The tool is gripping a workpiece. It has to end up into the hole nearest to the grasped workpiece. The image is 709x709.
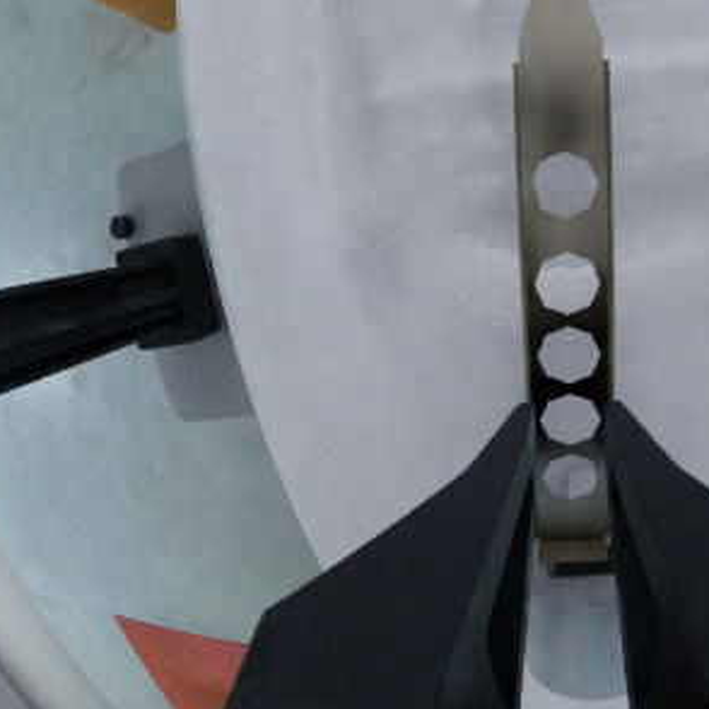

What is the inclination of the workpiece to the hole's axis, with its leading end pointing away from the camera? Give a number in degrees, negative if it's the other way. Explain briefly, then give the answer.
Leading end at [572, 550]
50 mm back along its center line: [569, 362]
If it were straight, that would be at [566, 350]
The difference has a component of 9.8 px towards the camera
At about 1.53 px/mm, that's 9.8 / 1.53 = 6.4 mm
Its tail end leans asin(6.4 / 50) = 7° that way, so its leading end points away from the camera
So: 7

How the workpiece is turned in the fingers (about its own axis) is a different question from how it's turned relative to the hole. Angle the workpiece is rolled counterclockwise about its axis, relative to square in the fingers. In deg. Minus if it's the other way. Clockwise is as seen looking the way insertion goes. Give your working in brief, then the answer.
Across its leading end, its midline runs from [535, 550] to [610, 548]
Square in the fingers, that would run from [535, 550] to [610, 548]
So it's rolled about 0°
So: 0

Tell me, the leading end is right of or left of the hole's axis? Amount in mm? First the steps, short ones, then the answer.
Leading end at [572, 550], hole at [593, 559]
Gap along the axis ≈ 5.7 mm
Pushed straight in, it lands at [573, 568]
Its miss has a component of 20.7 px left
Scale that way ≈ 4.26 px/mm
Offset = 20.7 / 4.26 = 4.9 mm
So: left, 4.9 mm

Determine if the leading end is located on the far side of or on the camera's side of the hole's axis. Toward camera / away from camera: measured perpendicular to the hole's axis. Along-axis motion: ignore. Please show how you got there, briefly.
Leading end at [572, 550], hole at [593, 559]
Gap along the axis ≈ 5.7 mm
Pushed straight in, it lands at [573, 568]
Its miss has a component of 7.7 px towards the camera
Scale that way ≈ 2.48 px/mm
Offset = 7.7 / 2.48 = 3.1 mm
So: camera's side

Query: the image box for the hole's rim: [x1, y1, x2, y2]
[550, 543, 639, 576]

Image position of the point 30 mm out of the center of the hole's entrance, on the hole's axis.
[592, 455]

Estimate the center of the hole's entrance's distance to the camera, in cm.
14.2 cm

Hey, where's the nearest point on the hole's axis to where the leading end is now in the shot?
[593, 541]
